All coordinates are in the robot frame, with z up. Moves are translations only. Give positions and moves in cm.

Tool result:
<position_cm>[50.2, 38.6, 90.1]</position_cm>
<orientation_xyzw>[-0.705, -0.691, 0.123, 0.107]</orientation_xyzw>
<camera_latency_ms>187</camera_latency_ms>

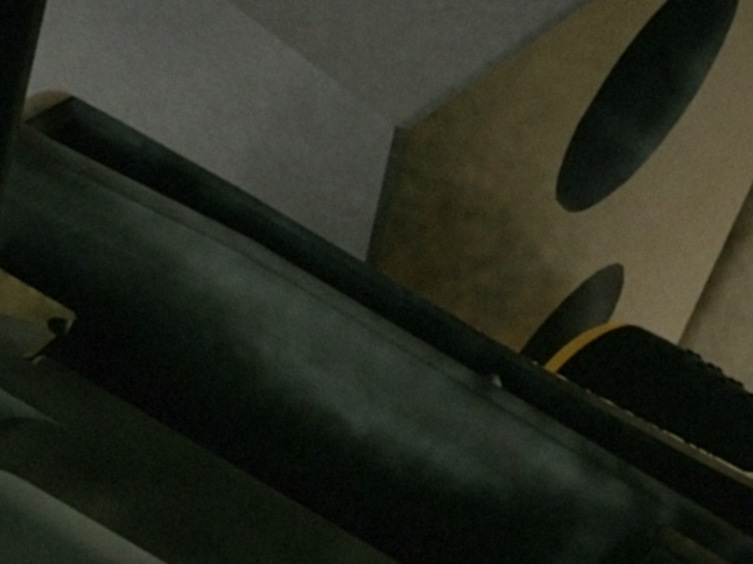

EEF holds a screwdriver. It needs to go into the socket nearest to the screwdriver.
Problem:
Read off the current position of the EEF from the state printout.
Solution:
[50.2, 38.6, 90.1]
